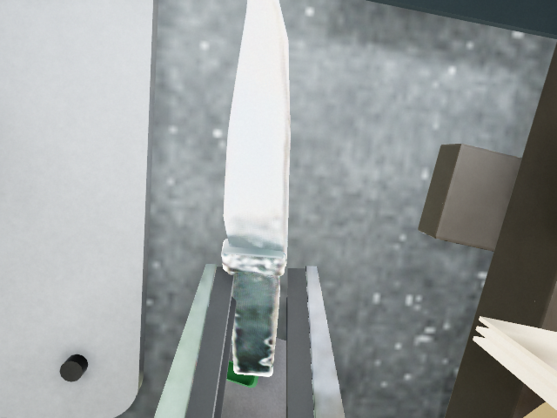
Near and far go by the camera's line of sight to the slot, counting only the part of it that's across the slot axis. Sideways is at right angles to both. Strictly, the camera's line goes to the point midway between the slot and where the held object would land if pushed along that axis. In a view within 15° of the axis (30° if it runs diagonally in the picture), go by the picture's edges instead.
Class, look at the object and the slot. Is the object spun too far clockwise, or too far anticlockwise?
anticlockwise
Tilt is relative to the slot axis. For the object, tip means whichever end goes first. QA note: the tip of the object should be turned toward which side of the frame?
Left
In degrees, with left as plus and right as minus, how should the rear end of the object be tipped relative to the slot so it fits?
-13°
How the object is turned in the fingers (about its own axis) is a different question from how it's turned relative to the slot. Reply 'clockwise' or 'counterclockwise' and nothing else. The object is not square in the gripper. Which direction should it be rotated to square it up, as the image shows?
counterclockwise
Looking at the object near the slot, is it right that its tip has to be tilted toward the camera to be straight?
Yes
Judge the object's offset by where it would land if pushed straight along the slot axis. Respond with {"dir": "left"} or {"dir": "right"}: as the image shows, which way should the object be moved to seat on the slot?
{"dir": "left"}
